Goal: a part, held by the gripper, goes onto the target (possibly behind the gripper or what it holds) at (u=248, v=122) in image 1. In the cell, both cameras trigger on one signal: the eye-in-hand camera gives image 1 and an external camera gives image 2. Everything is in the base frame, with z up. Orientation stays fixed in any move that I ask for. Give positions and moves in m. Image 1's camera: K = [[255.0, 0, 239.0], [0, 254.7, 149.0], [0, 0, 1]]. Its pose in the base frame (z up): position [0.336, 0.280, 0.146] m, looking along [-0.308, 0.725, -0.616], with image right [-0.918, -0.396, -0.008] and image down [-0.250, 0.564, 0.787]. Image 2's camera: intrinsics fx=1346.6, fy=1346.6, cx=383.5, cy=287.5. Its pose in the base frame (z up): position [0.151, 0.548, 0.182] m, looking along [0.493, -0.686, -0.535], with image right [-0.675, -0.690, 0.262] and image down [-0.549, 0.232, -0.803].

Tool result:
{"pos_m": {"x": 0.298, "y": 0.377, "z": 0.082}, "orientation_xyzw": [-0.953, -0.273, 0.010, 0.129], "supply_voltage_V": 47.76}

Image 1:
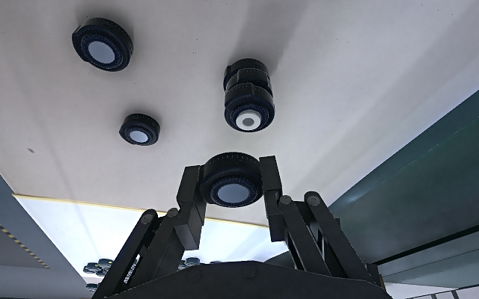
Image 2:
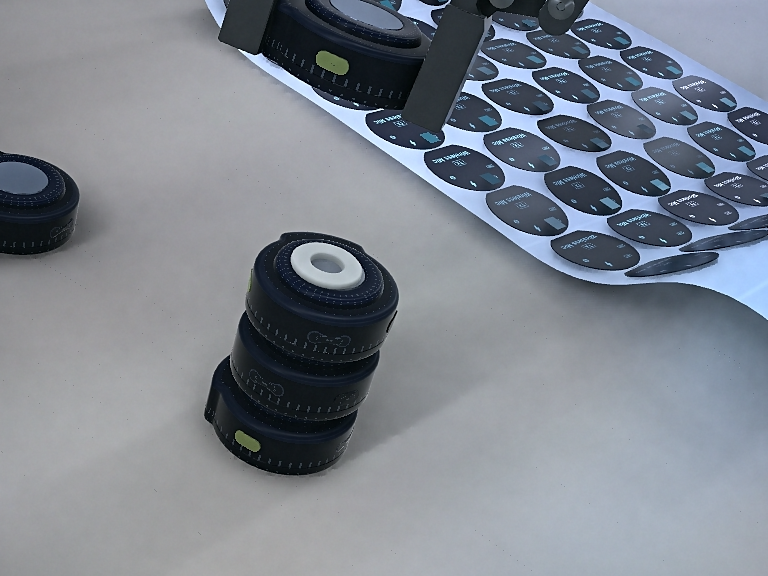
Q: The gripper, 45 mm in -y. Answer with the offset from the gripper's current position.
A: {"x": 0.000, "y": -0.045, "z": 0.000}
